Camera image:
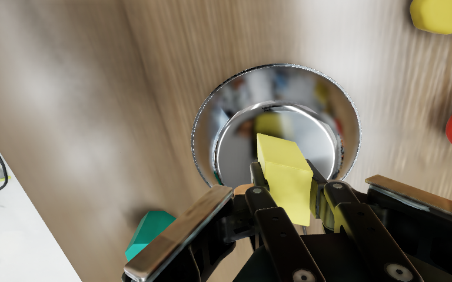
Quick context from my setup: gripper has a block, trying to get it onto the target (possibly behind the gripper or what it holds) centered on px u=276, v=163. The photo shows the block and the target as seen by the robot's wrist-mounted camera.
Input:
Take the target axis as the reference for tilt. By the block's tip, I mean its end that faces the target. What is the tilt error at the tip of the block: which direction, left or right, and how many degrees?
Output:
Left, 4°
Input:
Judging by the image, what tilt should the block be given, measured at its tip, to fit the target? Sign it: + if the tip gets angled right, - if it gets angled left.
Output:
4°
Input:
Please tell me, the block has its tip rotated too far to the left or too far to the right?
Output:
Too far to the left.
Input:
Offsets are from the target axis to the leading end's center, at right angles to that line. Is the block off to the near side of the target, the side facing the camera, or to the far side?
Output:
near
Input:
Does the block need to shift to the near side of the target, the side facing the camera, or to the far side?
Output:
far
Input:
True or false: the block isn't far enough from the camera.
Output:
True
